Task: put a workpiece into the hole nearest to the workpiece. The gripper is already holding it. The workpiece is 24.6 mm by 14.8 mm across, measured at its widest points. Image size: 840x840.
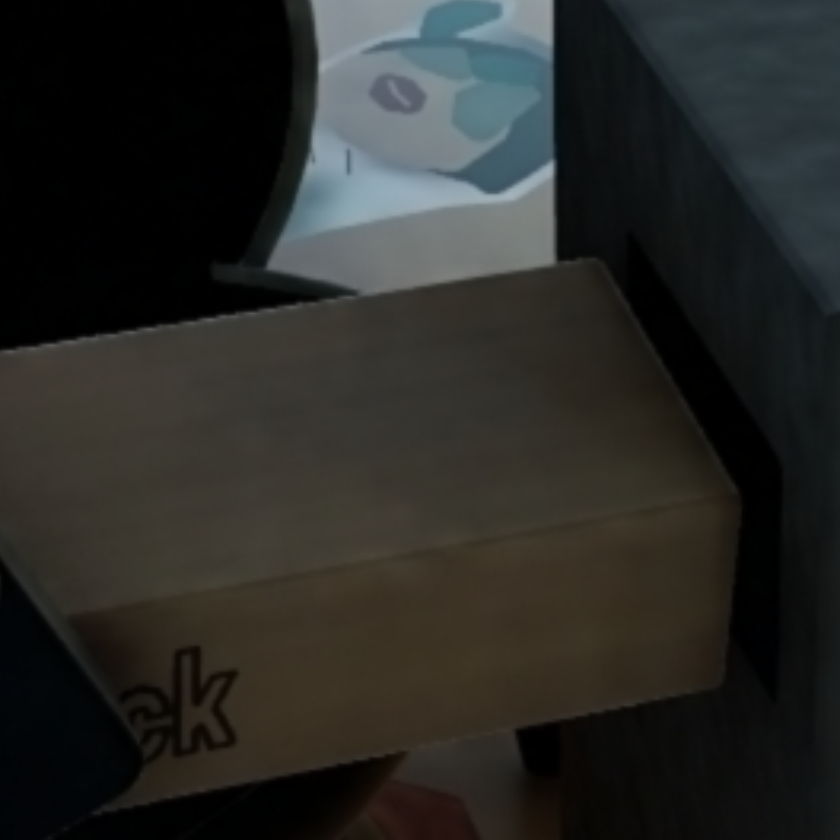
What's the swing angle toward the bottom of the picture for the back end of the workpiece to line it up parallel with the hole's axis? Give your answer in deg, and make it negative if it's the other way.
1
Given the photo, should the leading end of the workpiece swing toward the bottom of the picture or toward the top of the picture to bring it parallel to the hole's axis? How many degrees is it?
Up, 1 degree
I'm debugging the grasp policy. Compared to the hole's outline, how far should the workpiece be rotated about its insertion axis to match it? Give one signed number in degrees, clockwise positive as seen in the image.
-5°
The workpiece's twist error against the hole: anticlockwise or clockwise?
The twist error is clockwise.
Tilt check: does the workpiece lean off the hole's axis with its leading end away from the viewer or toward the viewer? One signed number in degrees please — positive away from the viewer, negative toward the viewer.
3
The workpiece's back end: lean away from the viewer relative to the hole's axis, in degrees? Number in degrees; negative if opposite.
-3
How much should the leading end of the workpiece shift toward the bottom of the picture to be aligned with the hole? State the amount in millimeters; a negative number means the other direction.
0.1
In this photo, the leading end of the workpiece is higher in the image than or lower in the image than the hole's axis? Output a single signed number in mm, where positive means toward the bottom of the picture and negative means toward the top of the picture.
-0.1
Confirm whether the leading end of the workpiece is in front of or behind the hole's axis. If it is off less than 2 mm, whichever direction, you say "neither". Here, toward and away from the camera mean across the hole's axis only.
neither
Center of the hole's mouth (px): [700, 461]
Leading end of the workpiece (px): [662, 467]
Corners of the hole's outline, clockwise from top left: [627, 225], [782, 463], [777, 709], [627, 460]
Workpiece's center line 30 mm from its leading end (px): [174, 555]
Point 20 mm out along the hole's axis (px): [380, 525]
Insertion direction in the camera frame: [0.92, -0.17, 0.35]
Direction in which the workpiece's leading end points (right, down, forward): [0.91, -0.15, 0.39]
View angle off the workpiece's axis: 72 degrees
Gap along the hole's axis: 2.5 mm
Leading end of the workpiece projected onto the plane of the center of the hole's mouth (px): [701, 459]
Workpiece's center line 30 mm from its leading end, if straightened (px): [171, 564]
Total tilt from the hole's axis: 3 degrees
